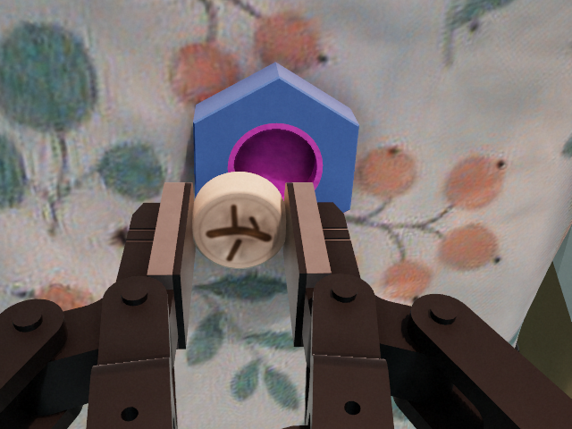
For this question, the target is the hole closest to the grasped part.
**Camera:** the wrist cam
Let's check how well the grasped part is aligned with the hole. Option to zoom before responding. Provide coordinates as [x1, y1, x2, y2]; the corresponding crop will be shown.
[70, 70, 350, 350]
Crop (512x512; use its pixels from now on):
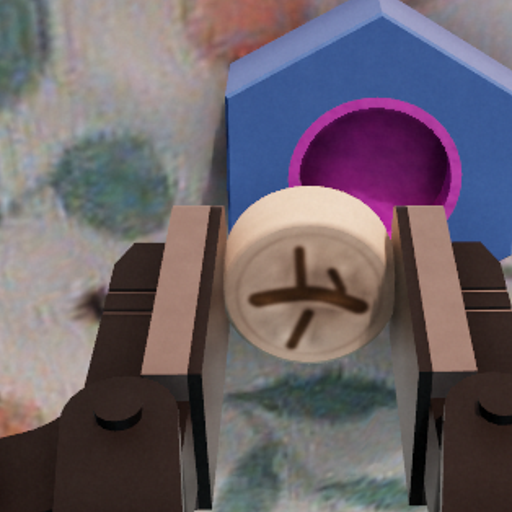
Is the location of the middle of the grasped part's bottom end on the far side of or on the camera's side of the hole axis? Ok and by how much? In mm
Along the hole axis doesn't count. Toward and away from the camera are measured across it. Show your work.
Leading end at (309, 257), hole at (375, 180)
Gap along the axis ≈ 31.5 mm
Pushed straight in, it lands at (307, 172)
Its miss has a component of 13.6 px towards the camera
Scale that way ≈ 5.37 px/mm
Offset = 13.6 / 5.37 = 2.5 mm
So: Camera's side, 2.5 mm
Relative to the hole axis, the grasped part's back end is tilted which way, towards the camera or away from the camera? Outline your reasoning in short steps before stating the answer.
Leading end at (309, 257)
10 mm back along its center line: (309, 295)
If it were straight, that would be at (310, 290)
The difference has a component of 5.0 px away from the camera
At about 6.32 px/mm, that's 5.0 / 6.32 = 0.8 mm
Its back end leans asin(0.8 / 10) = 5° that way, so its leading end points towards the camera
So: Away
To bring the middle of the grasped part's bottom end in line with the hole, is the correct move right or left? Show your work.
Leading end at (309, 257), hole at (375, 180)
Gap along the axis ≈ 31.5 mm
Pushed straight in, it lands at (307, 172)
Its miss has a component of 66.9 px left
Scale that way ≈ 5.84 px/mm
Offset = 66.9 / 5.84 = 11.5 mm
So: Right
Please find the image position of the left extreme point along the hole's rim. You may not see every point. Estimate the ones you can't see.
(299, 187)
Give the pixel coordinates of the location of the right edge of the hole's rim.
(451, 173)
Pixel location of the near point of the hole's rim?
(370, 108)
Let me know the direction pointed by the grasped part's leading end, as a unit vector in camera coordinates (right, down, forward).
[-0.07, -0.54, 0.84]
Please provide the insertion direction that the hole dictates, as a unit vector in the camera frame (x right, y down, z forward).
[-0.08, -0.47, 0.88]
